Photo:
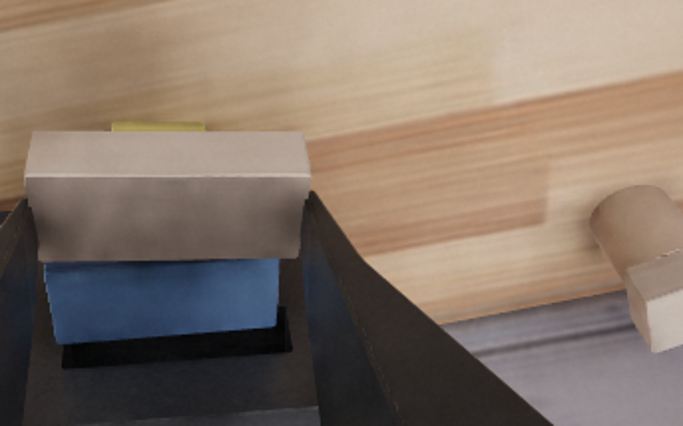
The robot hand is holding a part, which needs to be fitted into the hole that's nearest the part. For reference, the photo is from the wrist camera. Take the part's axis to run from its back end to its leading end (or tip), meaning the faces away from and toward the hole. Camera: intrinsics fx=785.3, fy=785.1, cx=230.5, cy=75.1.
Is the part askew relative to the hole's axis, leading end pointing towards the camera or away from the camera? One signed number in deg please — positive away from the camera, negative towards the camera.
5.2
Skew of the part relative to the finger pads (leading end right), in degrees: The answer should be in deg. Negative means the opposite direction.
-1.5
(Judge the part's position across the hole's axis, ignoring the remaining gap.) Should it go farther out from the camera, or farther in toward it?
Farther out from the camera, 3.3 mm.
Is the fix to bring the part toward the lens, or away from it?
Away from the lens, 3.3 mm.
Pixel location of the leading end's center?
(169, 237)
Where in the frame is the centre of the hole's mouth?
(177, 336)
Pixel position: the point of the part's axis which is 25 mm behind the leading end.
(169, 163)
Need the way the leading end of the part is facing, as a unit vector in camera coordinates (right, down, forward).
[-0.05, 0.77, 0.64]
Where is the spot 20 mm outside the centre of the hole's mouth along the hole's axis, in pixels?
(173, 287)
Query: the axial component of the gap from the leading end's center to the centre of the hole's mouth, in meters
0.0414 m
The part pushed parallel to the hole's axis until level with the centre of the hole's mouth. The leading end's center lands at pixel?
(178, 347)
